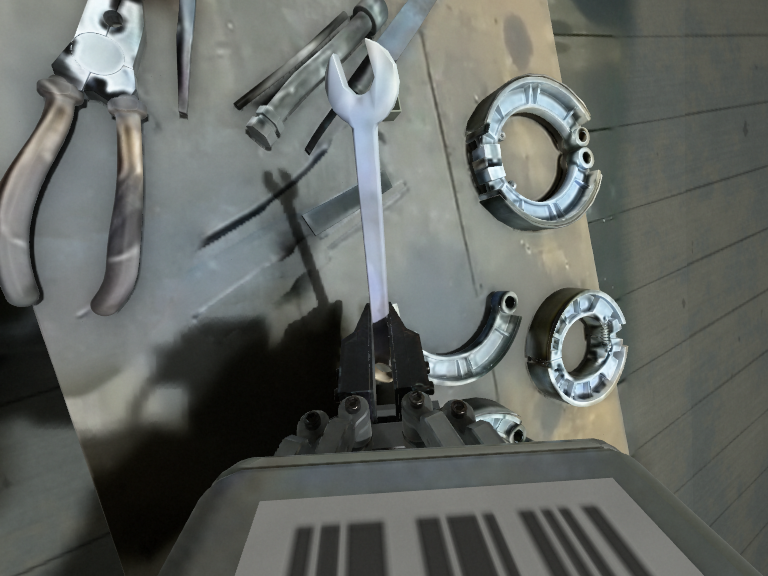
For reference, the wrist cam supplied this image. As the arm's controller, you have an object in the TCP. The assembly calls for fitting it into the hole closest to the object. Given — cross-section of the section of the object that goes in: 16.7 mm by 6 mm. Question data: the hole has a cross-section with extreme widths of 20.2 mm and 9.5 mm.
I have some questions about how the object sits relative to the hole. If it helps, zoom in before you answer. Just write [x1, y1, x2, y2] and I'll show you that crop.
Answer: [240, 230, 470, 460]
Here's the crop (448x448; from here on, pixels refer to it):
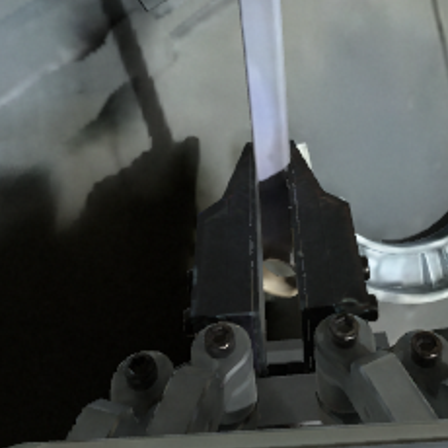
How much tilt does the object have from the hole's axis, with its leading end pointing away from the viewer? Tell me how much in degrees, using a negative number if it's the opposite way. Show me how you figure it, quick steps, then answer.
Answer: If it were straight, the object would be seen about 50° from end-on
It's seen about 41° from end-on
Its tail end leans 50 - 41 = 9° toward the viewer, so its leading end points away from the viewer
So: +9
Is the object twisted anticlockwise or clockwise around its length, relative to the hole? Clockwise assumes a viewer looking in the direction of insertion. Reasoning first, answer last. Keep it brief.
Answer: Across its leading end, its midline runs from [263, 286] to [297, 292]
Matched to the hole, that would run from [262, 290] to [297, 287]
So it's rolled about 18° clockwise
So: Clockwise
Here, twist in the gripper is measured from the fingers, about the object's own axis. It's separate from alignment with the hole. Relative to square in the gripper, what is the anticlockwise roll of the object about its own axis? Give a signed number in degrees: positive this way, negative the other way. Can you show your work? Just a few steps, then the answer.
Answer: Across its leading end, its midline runs from [263, 286] to [297, 292]
Square in the fingers, that would run from [262, 290] to [297, 287]
So it's rolled about 17° clockwise
So: -17
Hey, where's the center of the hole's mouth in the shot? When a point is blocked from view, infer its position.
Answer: [286, 363]
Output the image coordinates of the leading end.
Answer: [280, 289]
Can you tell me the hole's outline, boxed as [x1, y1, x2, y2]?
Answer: [252, 348, 321, 378]
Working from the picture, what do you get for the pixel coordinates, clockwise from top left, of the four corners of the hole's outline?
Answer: [252, 354], [318, 348], [321, 372], [252, 378]
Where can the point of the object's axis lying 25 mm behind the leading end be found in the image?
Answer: [275, 223]
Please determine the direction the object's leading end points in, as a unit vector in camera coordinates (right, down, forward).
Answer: [0.05, 0.84, 0.54]
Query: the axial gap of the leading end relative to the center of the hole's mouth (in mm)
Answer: 26.2
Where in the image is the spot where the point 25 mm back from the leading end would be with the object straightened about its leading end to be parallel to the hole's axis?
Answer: [274, 214]
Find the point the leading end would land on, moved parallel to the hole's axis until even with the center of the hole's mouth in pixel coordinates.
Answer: [285, 358]
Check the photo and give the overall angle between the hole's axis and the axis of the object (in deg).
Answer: 9
